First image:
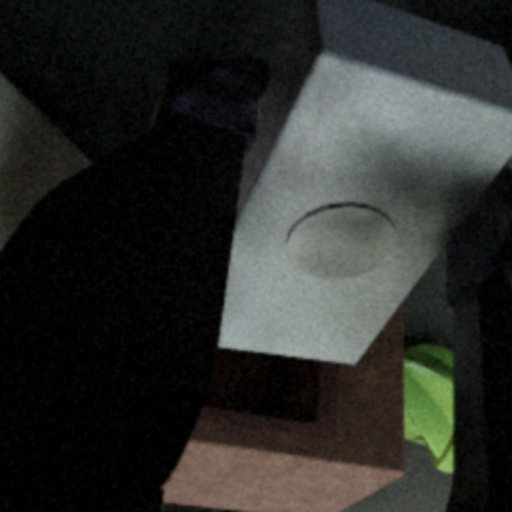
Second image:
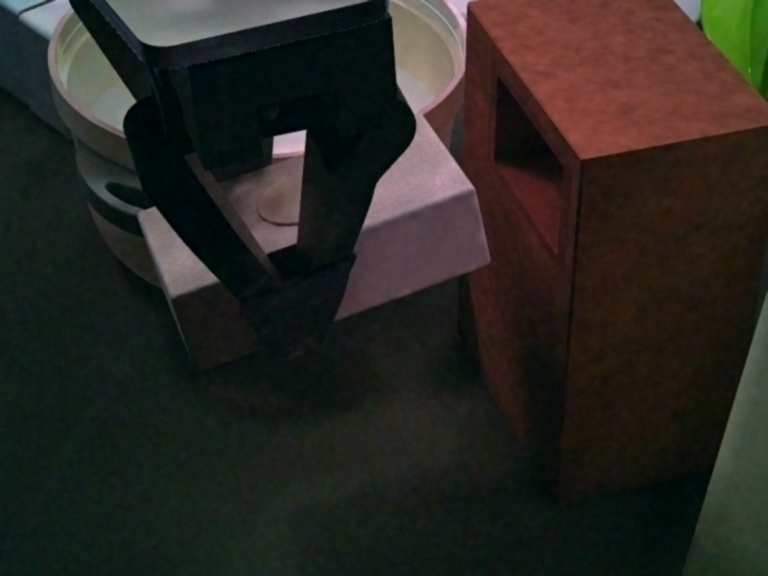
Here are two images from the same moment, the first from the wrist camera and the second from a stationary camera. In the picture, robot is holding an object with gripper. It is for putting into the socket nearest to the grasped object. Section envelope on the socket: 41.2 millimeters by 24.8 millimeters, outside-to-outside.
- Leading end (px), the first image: (269, 311)
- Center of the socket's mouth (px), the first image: (236, 356)
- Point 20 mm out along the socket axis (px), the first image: (266, 319)
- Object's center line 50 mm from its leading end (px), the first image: (366, 144)
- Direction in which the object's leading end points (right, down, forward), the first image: [-0.44, 0.70, 0.56]
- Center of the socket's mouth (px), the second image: (527, 164)
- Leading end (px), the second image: (456, 186)
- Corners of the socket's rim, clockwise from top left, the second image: (497, 75), (563, 166), (557, 256), (493, 161)
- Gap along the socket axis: 17.1 mm
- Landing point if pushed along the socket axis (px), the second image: (524, 173)
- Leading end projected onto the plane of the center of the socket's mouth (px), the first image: (243, 342)

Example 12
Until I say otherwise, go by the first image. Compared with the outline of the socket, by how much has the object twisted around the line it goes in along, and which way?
Anticlockwise, 4°.

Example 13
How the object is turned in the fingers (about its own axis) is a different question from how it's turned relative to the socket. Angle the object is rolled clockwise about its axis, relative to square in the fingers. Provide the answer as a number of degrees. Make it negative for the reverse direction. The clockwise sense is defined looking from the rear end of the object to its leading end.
-7

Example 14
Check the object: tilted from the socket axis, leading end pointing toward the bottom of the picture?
Yes

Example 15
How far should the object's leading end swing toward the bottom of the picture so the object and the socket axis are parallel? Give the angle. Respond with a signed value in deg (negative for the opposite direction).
-11

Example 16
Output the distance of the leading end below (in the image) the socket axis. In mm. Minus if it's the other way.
-3.5

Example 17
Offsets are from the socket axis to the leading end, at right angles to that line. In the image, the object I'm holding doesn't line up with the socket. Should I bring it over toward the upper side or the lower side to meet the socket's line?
lower

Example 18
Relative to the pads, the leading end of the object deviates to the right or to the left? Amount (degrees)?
Right, 1°

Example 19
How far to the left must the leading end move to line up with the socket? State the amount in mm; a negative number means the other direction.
+1.2

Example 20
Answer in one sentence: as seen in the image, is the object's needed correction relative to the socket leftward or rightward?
Its needed correction is leftward.

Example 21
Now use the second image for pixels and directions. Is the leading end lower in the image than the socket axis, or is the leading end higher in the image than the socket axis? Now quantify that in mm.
Lower, 2.1 mm

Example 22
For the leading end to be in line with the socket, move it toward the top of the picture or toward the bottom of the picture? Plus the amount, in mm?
Up, 2.1 mm
